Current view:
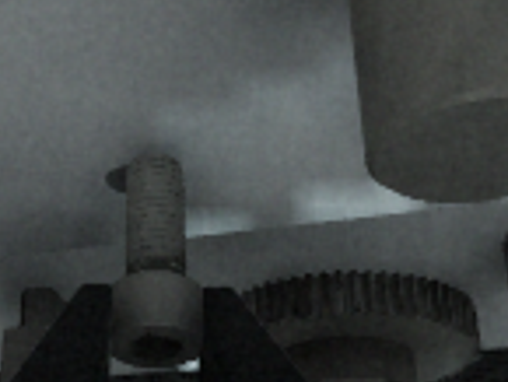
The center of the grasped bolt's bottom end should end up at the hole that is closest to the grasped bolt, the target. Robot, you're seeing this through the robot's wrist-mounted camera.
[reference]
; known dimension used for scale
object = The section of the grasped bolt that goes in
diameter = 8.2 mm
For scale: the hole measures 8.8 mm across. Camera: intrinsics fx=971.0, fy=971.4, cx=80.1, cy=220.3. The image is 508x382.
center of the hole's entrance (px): (134, 180)
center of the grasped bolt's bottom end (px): (154, 170)
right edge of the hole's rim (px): (164, 180)
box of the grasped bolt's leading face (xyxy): [126, 152, 183, 186]
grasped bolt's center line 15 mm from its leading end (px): (155, 259)
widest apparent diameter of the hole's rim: 58 px
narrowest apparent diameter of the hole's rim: 28 px
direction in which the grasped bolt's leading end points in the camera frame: [0.04, -0.84, 0.55]
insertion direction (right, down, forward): [0.04, -0.89, 0.45]
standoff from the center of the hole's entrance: 3.3 mm
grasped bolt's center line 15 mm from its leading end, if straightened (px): (154, 265)
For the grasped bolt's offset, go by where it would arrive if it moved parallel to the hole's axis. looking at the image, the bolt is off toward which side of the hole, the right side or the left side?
the right side
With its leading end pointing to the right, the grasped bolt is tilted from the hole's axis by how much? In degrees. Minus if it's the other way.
0
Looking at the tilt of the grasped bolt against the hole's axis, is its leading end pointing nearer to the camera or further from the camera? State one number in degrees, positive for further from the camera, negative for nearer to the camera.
7
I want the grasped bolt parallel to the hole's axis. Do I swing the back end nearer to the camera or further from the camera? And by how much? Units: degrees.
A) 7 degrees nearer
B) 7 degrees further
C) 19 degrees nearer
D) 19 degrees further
B
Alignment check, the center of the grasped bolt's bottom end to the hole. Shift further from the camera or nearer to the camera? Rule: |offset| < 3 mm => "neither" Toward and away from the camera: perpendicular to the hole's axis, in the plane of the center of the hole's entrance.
further
